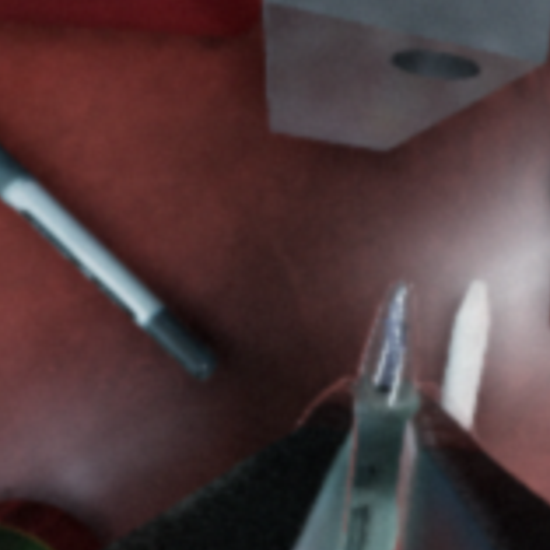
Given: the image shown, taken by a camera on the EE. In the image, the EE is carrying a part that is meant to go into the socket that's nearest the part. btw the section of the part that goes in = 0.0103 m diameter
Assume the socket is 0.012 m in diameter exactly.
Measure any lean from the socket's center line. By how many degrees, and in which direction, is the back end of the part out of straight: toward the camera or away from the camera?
16°, away from the camera

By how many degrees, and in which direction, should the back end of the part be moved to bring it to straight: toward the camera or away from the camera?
16°, toward the camera

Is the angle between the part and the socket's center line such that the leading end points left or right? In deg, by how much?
Right, 1°

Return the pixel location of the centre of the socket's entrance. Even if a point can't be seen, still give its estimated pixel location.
[435, 65]

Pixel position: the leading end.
[402, 282]

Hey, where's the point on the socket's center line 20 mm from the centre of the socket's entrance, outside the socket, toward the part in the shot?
[414, 215]

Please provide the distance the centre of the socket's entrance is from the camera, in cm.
8.1 cm

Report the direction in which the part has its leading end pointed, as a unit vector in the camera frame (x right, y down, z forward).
[0.14, -0.93, -0.35]

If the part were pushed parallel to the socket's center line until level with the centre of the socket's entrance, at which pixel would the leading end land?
[433, 65]
